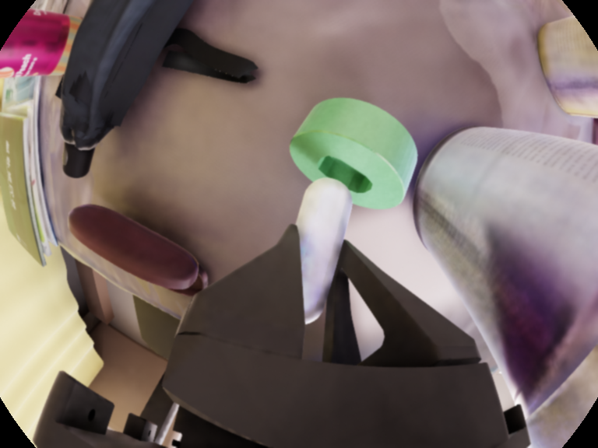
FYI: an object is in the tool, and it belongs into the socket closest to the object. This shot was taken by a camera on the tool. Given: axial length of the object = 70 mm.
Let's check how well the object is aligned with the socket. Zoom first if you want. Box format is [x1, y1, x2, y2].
[220, 130, 420, 330]
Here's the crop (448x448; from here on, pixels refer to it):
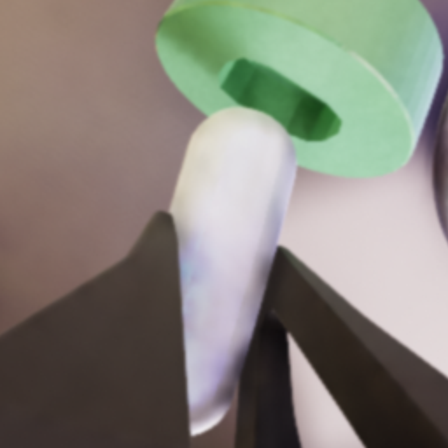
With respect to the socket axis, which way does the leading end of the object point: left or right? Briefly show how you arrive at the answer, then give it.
Leading end at [253, 113]
50 mm back along its center line: [190, 342]
If it were straight, that would be at [139, 323]
The difference has a component of 54.8 px right
At about 4.98 px/mm, that's 54.8 / 4.98 = 11.0 mm
Its rear end leans asin(11.0 / 50) = 13° that way, so its leading end points left
Final answer: left
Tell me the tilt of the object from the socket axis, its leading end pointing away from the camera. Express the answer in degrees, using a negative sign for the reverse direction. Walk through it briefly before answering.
If it were straight, the object would be seen about 66° from end-on
It's seen about 72° from end-on
Its rear end leans 72 - 66 = 6° farther from the camera, so its leading end points closer to the camera
Final answer: -6
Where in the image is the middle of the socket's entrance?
[278, 102]
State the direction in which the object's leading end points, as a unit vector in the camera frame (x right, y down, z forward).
[0.27, -0.96, 0.10]
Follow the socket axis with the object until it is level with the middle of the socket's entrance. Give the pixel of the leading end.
[263, 96]
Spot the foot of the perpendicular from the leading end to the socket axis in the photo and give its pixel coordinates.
[269, 120]
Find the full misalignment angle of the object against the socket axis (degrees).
14°
